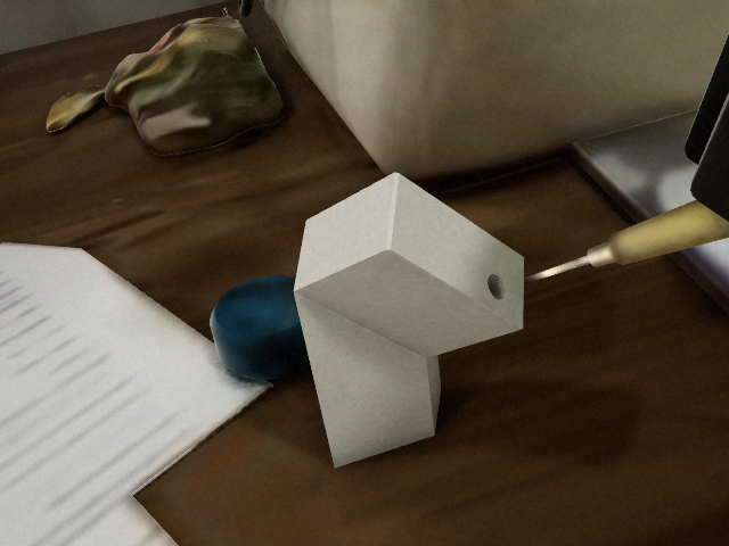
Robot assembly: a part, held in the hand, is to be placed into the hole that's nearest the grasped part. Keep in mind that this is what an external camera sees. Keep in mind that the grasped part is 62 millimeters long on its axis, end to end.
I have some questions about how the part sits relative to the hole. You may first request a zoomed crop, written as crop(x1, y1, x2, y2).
crop(480, 200, 690, 410)
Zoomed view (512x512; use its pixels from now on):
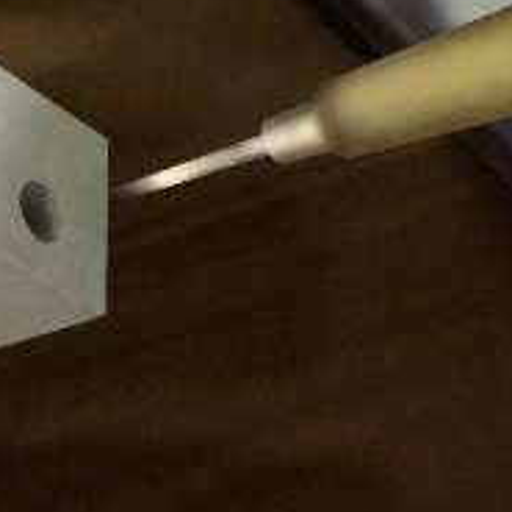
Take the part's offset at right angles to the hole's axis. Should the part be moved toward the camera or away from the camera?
toward the camera
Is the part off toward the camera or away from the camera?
away from the camera
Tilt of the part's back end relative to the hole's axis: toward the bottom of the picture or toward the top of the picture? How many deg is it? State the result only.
1° down
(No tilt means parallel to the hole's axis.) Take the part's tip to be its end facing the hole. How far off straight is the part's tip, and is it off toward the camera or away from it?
2°, toward the camera
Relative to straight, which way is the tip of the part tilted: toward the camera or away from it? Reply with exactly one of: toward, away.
toward
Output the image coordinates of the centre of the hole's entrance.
[41, 212]
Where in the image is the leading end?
[106, 198]
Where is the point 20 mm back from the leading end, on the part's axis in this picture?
[312, 129]
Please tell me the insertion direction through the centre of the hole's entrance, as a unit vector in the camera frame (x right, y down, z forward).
[-0.67, 0.29, 0.68]
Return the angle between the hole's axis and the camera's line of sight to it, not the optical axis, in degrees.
56
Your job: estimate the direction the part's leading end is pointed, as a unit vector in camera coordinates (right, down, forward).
[-0.70, 0.29, 0.65]
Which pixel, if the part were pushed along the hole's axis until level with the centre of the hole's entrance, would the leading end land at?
[98, 201]
